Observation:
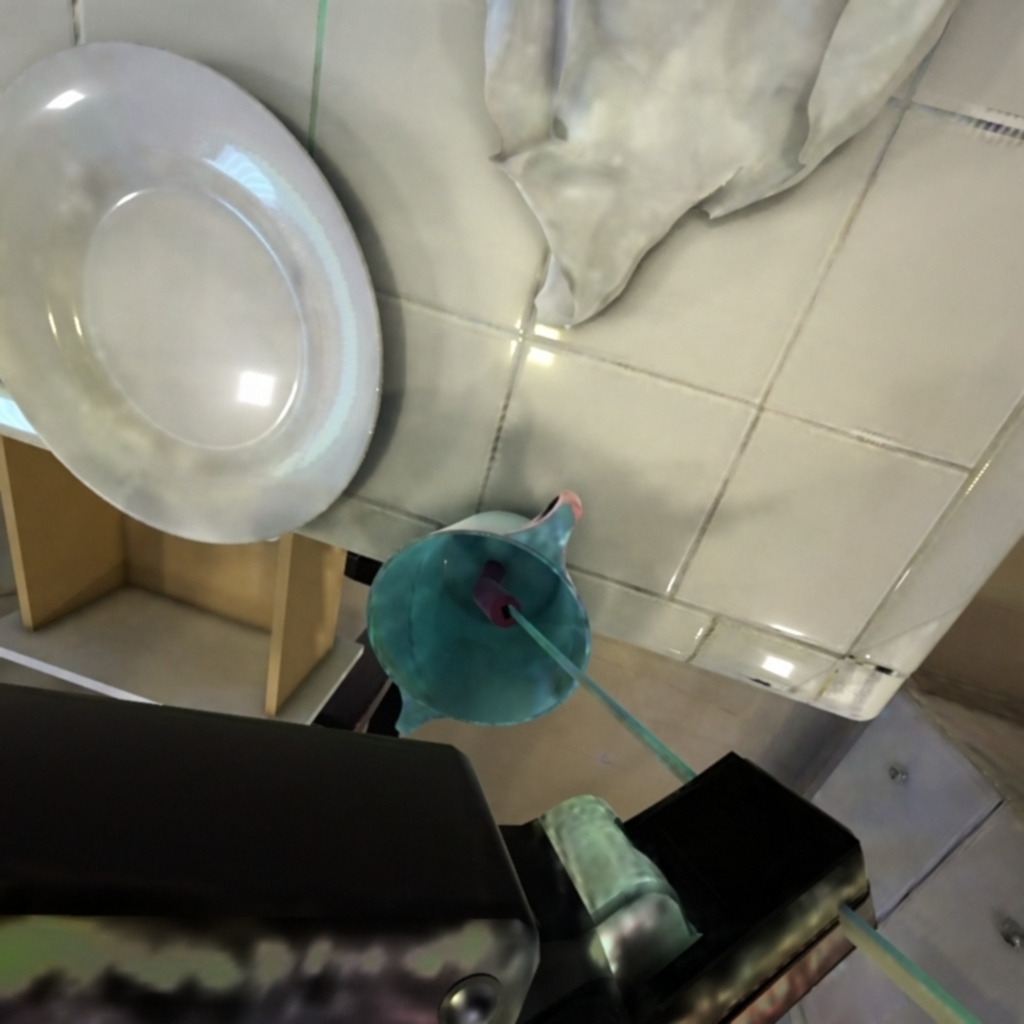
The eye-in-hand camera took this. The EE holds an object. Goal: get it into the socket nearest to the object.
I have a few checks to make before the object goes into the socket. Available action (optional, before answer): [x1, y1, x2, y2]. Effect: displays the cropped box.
[470, 560, 570, 660]
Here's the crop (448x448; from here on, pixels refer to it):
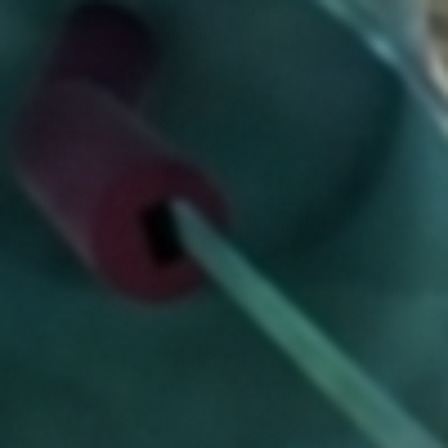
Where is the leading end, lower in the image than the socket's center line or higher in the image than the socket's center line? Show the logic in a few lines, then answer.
Leading end at (182, 222), socket at (161, 234)
Gap along the axis ≈ 2.4 mm
Pushed straight in, it lands at (175, 215)
Its miss has a component of 17.4 px toward the top of the picture
Scale that way ≈ 10.3 px/mm
Offset = 17.4 / 10.3 = 1.7 mm
=> higher
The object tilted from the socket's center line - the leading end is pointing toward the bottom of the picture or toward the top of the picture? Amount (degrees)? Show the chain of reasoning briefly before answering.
Leading end at (182, 222)
50 mm back along its center line: (402, 421)
If it were straight, that would be at (395, 423)
The difference has a component of 1.0 px toward the top of the picture
At about 13.78 px/mm, that's 1.0 / 13.78 = 0.1 mm
Its rear end leans asin(0.1 / 50) = 0° that way
=> 0°
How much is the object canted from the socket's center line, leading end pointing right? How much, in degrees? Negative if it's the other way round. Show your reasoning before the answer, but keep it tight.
Leading end at (182, 222)
50 mm back along its center line: (402, 421)
If it were straight, that would be at (395, 423)
The difference has a component of 6.9 px right
At about 13.18 px/mm, that's 6.9 / 13.18 = 0.5 mm
Its rear end leans asin(0.5 / 50) = 1° that way, so its leading end points left
=> -1
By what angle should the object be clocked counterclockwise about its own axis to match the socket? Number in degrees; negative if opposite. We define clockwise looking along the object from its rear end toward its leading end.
-3
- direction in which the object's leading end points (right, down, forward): [-0.31, -0.07, 0.95]
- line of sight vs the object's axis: 24°
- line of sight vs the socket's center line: 24°
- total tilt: 1°
